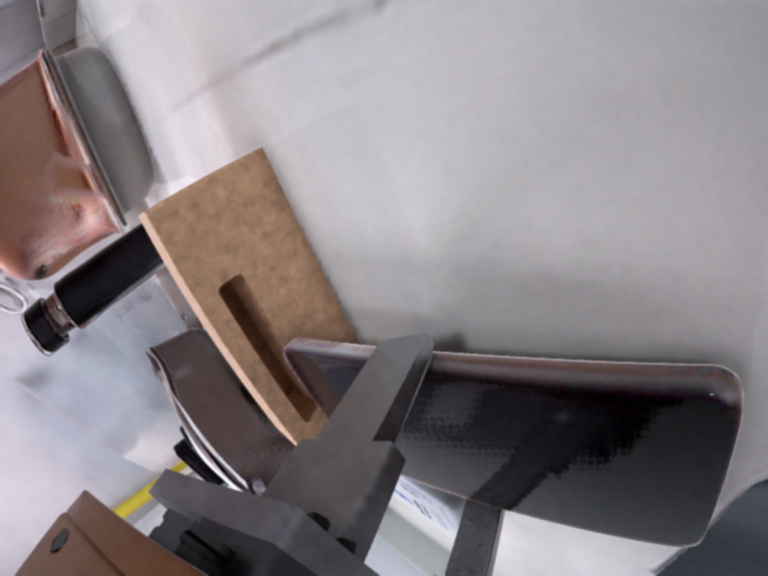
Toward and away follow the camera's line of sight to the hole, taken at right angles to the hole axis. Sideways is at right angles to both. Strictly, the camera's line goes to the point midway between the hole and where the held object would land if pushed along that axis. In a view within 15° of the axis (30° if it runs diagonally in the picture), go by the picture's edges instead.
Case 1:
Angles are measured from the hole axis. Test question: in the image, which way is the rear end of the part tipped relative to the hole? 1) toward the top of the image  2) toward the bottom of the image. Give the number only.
1
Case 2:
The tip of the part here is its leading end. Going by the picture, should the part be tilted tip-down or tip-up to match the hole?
tip-up
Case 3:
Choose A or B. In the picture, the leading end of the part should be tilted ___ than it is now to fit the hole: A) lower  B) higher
B
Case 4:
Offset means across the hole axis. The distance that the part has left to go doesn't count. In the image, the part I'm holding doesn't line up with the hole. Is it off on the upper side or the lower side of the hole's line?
lower
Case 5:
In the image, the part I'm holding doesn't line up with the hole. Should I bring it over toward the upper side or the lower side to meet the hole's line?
upper
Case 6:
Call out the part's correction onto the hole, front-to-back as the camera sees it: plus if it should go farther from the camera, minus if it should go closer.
-34.1 mm
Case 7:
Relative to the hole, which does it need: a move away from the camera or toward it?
toward
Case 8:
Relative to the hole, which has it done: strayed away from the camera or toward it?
away
